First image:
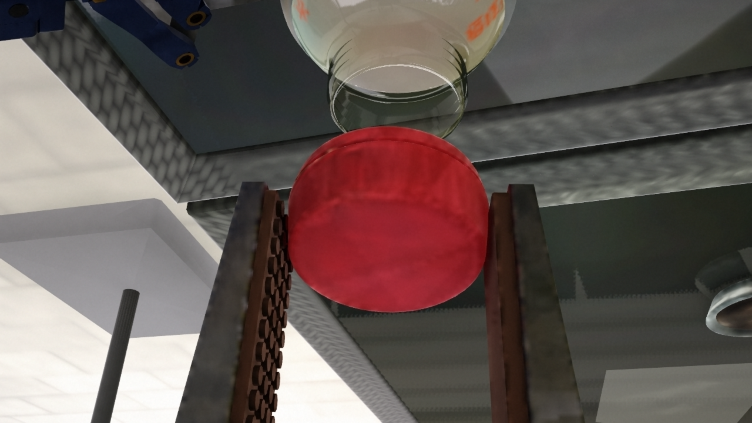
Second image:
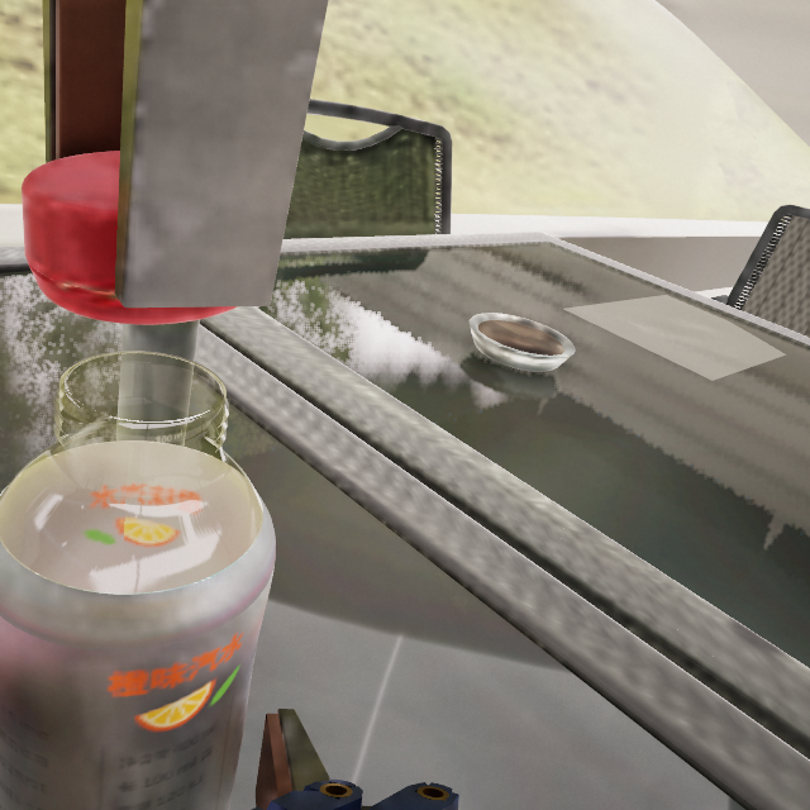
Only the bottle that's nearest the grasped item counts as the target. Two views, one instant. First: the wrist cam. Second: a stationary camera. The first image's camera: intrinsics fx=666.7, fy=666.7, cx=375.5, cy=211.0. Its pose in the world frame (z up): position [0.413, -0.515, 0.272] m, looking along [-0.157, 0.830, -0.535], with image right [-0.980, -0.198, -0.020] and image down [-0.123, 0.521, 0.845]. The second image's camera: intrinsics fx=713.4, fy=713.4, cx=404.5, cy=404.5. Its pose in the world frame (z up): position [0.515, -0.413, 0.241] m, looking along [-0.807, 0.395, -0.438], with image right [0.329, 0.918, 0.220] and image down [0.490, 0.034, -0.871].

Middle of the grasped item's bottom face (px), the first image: (389, 191)
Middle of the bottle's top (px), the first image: (397, 110)
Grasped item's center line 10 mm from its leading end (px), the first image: (387, 229)
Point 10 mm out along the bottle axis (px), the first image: (397, 146)
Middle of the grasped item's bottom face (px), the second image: (157, 280)
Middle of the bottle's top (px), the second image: (146, 384)
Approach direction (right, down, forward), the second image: [-0.22, 0.87, 0.44]
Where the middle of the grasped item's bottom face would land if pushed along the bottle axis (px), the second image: (149, 388)
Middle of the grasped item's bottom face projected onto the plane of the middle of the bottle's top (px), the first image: (389, 110)
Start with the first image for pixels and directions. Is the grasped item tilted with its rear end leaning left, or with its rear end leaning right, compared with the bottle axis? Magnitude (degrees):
1.2 deg left
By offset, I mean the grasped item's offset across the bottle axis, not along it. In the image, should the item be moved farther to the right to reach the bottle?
Yes
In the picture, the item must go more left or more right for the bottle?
More right
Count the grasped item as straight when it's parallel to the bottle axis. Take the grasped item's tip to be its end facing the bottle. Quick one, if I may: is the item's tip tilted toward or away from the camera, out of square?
Away
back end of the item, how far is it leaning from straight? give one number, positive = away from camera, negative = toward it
-9.1°
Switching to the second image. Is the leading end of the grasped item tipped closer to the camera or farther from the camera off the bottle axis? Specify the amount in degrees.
3.7 deg farther
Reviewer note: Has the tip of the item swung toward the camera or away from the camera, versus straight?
The tip has swung 3.7° away from the camera.
